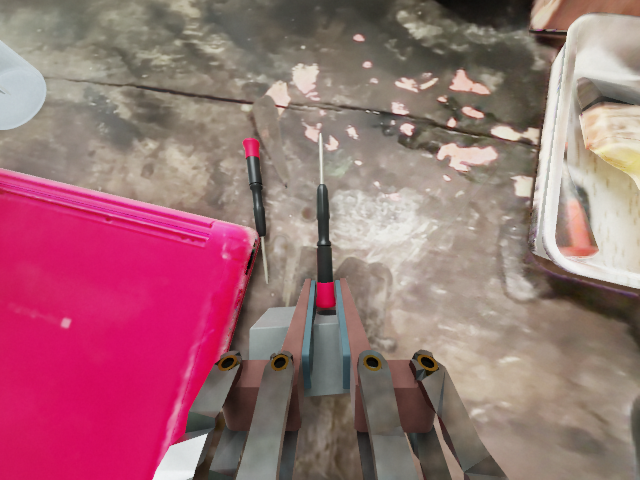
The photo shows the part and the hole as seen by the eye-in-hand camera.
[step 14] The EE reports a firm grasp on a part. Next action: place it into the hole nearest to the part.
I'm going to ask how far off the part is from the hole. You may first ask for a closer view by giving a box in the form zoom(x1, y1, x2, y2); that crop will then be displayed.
zoom(260, 200, 390, 330)
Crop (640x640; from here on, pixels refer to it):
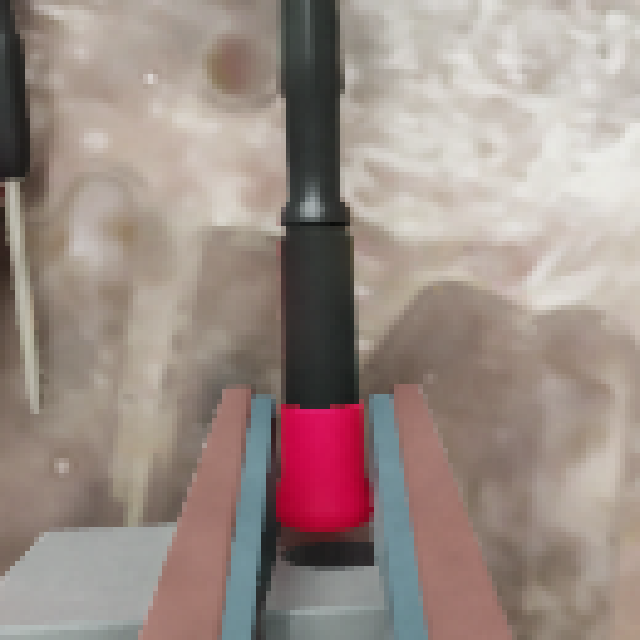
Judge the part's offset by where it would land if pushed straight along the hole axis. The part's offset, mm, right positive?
-1.6 mm
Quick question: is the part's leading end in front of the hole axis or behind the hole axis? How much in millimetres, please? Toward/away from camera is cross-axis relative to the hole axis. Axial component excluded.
Can't tell exactly from this view: probably between 1.0 mm behind and 13.0 mm behind. A closer look or another angle would help.
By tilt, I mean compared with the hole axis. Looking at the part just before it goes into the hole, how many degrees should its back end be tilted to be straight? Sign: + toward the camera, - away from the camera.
-4.2°
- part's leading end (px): [325, 516]
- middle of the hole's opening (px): [338, 554]
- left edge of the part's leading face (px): [273, 518]
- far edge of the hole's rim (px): [337, 540]
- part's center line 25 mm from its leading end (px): [319, 336]
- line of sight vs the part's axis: 74.8°
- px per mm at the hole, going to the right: 7.4
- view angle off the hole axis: 76.9°
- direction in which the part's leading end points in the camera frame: [0.03, 1.00, -0.07]
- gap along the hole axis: 4.1 mm
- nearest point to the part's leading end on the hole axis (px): [337, 522]
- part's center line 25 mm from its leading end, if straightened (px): [317, 336]
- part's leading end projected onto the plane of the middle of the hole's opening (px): [326, 547]
